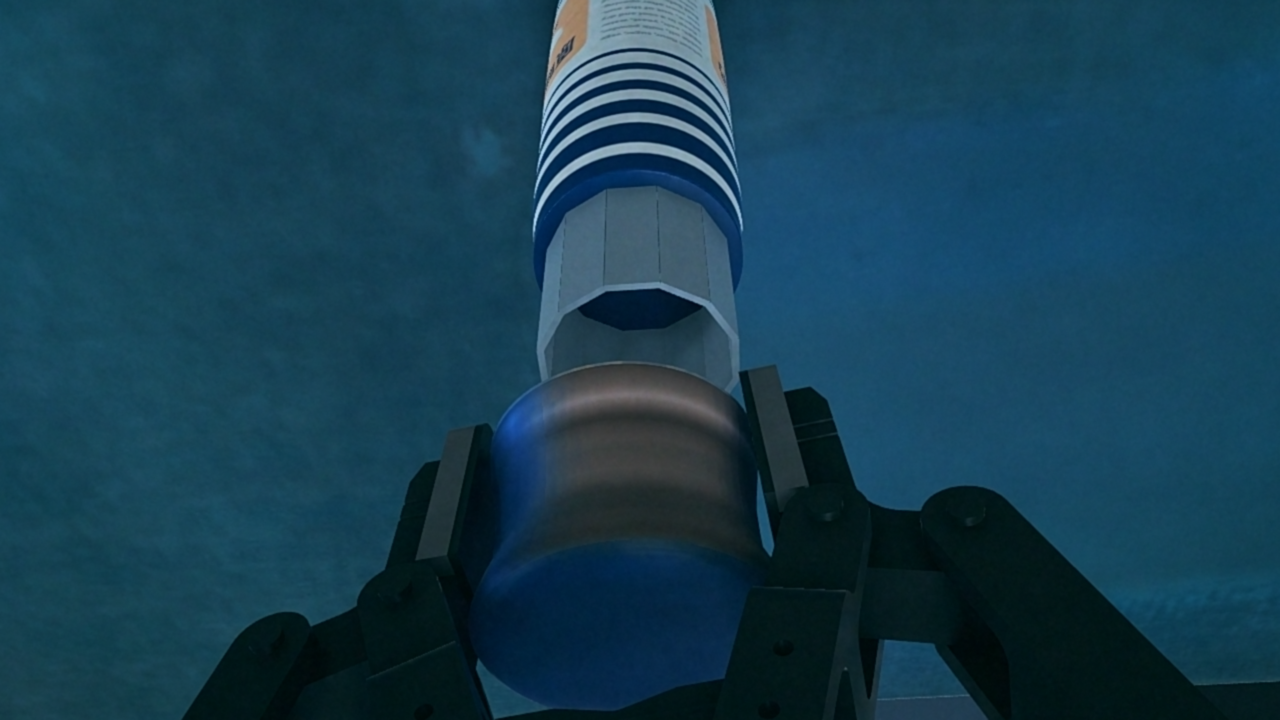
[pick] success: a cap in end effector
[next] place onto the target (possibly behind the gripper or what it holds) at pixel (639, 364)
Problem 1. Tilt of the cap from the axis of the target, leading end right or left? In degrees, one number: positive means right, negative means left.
-2.0

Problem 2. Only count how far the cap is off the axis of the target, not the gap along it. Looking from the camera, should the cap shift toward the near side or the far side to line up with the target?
Far side

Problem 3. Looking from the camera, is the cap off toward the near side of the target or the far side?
Near side

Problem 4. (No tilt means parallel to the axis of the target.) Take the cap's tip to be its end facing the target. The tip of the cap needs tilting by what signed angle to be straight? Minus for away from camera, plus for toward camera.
-3.8°
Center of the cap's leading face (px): (623, 456)
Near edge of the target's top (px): (639, 280)
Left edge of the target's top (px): (536, 364)
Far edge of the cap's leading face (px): (624, 538)
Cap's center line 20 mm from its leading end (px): (627, 548)
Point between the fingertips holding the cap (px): (623, 451)
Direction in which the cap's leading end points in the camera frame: [-0.04, -0.69, 0.72]
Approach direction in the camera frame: [-0.01, -0.64, 0.77]

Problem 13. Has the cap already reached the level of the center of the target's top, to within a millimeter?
No
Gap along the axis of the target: 27.7 mm
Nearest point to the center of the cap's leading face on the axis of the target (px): (640, 464)
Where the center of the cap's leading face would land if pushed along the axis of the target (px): (624, 357)
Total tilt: 4.3°
